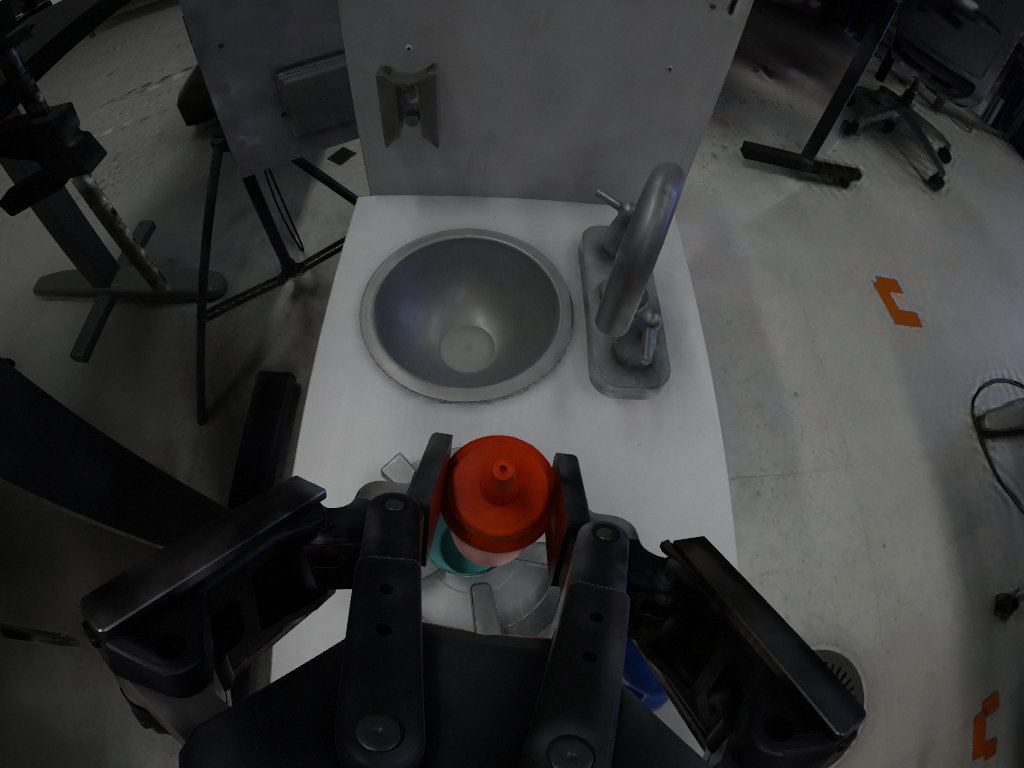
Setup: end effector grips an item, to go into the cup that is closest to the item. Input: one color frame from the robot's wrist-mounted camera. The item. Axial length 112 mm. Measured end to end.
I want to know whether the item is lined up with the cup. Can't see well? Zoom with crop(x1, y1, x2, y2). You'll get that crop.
crop(330, 390, 600, 660)
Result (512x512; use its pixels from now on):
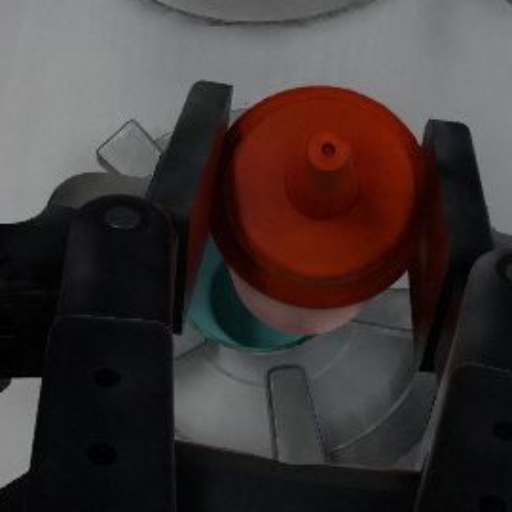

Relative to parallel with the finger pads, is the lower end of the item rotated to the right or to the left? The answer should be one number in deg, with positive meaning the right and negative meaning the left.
1

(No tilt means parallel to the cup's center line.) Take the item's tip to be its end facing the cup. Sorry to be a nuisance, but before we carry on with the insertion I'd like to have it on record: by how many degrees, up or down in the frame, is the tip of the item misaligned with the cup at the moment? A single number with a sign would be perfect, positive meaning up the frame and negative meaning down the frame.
+4°

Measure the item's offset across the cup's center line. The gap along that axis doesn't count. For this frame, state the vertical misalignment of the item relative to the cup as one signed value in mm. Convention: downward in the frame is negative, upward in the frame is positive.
-3.2 mm

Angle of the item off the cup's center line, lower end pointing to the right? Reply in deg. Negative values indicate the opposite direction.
-1
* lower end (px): (304, 262)
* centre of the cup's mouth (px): (259, 255)
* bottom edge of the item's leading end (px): (303, 335)
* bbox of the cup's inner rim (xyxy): [166, 166, 353, 347]
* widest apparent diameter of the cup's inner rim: 188 px
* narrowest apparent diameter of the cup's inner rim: 180 px
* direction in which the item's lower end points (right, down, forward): [-0.07, 0.40, 0.92]

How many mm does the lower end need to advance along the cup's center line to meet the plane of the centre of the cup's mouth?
Can't tell exactly from nearly end-on: about 0 to 17 mm. A side view would settle it.
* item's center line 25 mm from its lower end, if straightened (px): (306, 240)
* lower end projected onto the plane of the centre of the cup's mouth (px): (303, 268)
